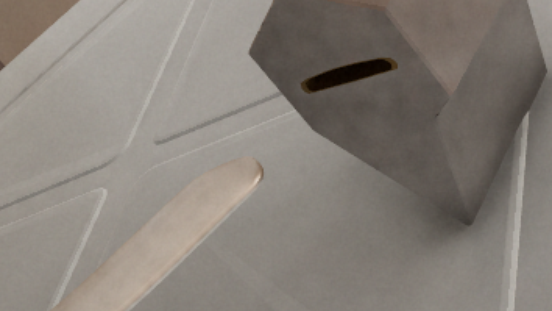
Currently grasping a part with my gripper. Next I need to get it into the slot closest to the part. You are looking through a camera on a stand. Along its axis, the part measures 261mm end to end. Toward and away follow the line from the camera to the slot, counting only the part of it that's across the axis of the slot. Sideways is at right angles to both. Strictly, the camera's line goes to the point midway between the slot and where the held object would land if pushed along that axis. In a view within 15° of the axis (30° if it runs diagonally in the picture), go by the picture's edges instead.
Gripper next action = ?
Tilt the part's rear end 14° right and 8° towards the camera, pivoting on its leading end. Shift the part 4.8 mm right. Then push it straight in.
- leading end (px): (251, 160)
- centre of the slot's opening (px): (346, 74)
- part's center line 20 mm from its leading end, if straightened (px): (177, 273)
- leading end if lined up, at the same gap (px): (282, 177)
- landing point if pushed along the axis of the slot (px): (317, 58)
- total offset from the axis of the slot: 4.8 mm
